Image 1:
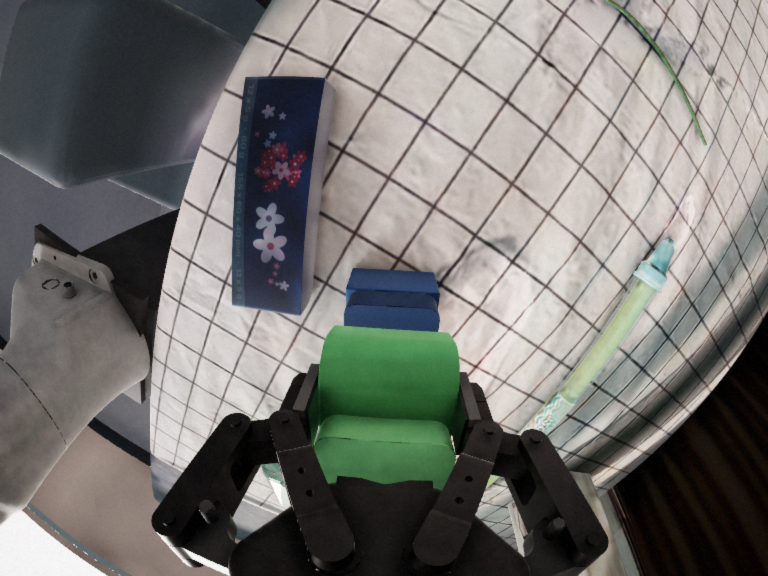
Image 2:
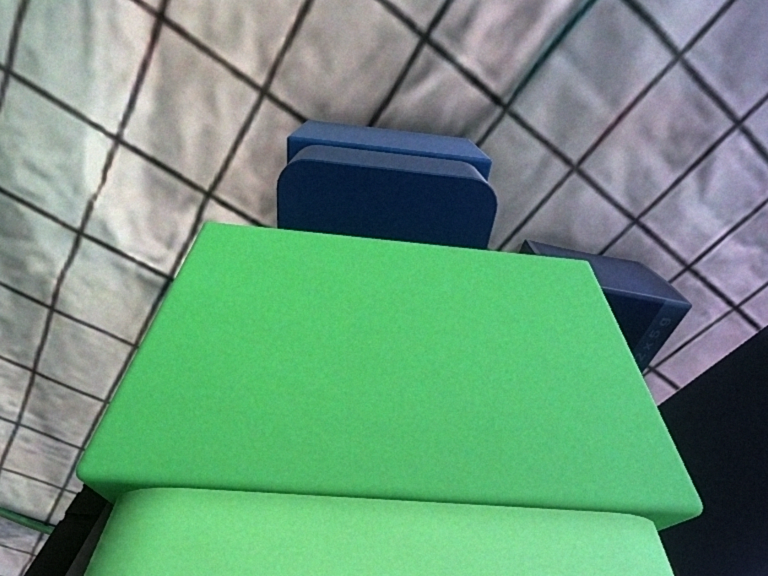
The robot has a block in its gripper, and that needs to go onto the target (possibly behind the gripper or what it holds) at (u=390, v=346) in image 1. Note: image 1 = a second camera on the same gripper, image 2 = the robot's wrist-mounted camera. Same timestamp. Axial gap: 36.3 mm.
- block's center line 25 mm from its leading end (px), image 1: (387, 403)
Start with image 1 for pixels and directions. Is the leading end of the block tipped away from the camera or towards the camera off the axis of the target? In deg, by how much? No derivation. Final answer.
18 degrees away
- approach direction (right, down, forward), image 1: [0.03, -0.41, 0.91]
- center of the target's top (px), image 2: (380, 270)
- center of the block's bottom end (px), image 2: (381, 349)
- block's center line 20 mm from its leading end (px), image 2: (378, 441)
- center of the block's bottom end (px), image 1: (387, 383)
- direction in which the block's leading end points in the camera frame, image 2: [0.02, -0.73, 0.68]
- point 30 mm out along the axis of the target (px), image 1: (389, 376)
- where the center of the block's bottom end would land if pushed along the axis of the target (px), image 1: (389, 346)
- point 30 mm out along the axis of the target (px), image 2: (379, 330)
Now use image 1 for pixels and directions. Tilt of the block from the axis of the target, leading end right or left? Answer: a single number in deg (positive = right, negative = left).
0
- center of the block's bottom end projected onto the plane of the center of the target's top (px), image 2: (381, 272)
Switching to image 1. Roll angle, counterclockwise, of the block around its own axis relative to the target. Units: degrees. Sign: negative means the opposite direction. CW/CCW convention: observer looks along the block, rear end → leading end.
0
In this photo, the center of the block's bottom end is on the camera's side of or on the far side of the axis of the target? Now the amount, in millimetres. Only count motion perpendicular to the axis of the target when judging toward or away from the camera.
0 mm
